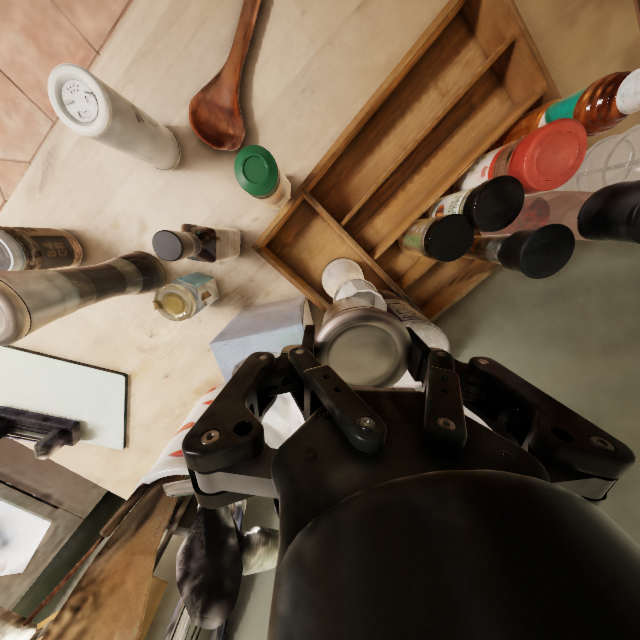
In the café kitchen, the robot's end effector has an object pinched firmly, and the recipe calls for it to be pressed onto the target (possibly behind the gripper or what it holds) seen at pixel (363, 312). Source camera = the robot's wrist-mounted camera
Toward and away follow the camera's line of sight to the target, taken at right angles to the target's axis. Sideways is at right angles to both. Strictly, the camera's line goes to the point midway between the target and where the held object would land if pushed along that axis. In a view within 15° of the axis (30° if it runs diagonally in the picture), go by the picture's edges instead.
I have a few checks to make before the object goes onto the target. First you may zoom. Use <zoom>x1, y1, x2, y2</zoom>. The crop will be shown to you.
<zoom>270, 280, 390, 400</zoom>
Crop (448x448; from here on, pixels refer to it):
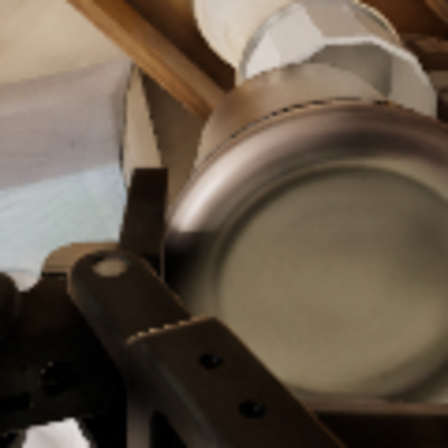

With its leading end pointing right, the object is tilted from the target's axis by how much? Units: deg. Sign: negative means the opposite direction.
1

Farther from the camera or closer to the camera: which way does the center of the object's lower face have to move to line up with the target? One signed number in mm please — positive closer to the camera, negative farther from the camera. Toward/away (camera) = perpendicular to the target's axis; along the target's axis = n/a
1.3

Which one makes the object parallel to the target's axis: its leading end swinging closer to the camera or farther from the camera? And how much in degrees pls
closer, 1°

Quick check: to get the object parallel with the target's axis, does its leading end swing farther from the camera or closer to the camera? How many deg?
closer, 1°

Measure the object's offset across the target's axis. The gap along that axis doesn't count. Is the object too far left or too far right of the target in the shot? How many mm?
Left, 14.4 mm

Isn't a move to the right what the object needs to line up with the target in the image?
Yes
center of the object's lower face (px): x=299, y=160
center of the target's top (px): x=349, y=122
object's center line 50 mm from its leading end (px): x=335, y=260
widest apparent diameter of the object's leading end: 205 px
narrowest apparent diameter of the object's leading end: 186 px
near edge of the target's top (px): x=310, y=46
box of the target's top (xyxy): [261, 35, 437, 203]
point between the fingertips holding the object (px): x=317, y=203
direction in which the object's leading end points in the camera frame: [0.00, -0.35, 0.94]
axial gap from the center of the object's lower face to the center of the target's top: 3.9 mm
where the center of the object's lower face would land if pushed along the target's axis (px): x=297, y=154
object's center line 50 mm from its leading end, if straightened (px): x=340, y=261
